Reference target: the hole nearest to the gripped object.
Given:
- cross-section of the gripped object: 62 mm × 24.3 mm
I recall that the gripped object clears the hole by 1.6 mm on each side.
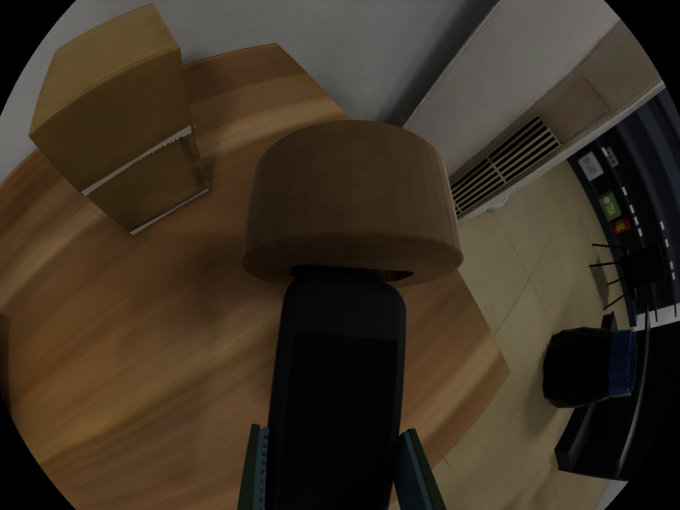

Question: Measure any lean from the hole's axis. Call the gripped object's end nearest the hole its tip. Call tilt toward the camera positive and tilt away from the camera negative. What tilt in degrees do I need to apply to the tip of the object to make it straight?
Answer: +7°

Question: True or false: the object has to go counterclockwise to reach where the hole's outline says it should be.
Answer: False.

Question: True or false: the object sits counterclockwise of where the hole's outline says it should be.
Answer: True.

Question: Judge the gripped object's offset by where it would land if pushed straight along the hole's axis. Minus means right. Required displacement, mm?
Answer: -3.0 mm

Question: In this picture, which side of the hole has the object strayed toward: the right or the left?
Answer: It has strayed toward the left.

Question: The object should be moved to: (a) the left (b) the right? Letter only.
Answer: b

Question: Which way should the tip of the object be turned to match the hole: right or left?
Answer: Left
